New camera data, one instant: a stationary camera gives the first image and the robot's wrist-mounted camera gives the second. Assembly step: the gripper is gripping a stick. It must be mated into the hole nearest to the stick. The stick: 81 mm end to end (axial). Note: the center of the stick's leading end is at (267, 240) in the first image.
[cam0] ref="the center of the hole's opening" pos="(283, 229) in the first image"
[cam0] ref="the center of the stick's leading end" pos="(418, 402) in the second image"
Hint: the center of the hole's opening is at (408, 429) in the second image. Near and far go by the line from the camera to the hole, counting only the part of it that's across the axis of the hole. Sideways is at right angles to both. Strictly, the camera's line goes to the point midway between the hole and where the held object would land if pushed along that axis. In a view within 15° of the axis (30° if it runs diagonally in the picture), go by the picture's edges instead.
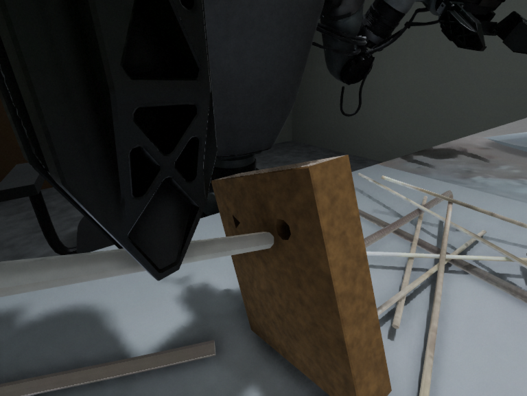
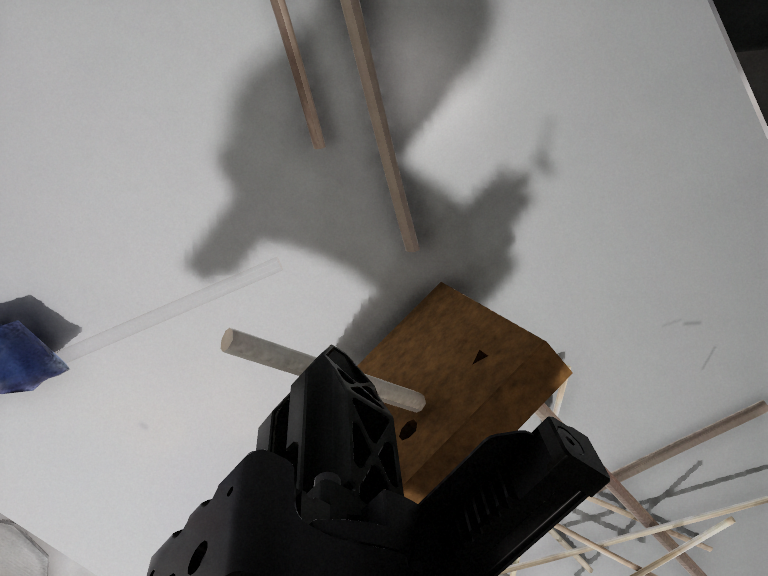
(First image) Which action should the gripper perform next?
Swing the stick's back end 10 degrees down in the image and 23 degrees farther from the camera, pivoting on its leading end. Move the stick 1.1 mm up in the image and 10.2 mm closer to the camera. Then slide it straight in.
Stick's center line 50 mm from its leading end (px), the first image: (134, 258)
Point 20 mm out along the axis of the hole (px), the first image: (234, 251)
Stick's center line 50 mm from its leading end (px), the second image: (312, 368)
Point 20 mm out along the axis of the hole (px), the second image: (371, 395)
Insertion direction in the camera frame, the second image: [0.63, 0.67, 0.39]
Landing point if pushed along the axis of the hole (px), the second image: (421, 405)
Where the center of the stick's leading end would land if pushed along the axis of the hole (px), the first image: (271, 238)

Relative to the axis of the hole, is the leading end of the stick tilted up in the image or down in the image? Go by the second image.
Up

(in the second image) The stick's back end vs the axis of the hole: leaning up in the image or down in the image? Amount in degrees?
Down, 18 degrees
